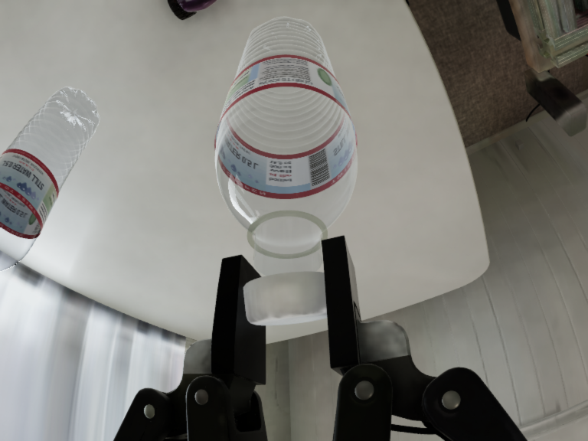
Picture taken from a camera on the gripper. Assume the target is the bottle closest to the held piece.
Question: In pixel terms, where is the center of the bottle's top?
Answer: (288, 263)
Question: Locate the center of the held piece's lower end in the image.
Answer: (288, 283)
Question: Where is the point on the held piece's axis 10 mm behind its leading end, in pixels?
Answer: (292, 315)
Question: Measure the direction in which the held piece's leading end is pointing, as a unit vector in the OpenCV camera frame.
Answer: [-0.11, -0.91, 0.41]
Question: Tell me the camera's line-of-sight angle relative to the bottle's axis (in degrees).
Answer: 60°
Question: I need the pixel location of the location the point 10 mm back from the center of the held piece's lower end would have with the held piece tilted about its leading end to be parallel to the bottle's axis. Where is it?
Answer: (289, 313)
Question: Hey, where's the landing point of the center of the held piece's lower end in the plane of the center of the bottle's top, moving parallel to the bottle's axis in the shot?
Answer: (288, 263)
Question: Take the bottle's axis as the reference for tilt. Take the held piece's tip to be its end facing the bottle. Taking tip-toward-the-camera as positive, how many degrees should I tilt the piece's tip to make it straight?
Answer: -14 degrees
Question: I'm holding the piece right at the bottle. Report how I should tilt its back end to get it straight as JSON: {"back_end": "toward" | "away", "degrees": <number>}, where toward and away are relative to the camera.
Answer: {"back_end": "toward", "degrees": 14}
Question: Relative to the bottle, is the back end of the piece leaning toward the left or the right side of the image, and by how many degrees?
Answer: Toward the right side, 5 degrees
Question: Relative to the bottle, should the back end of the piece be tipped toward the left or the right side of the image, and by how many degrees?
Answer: Toward the left side, 5 degrees
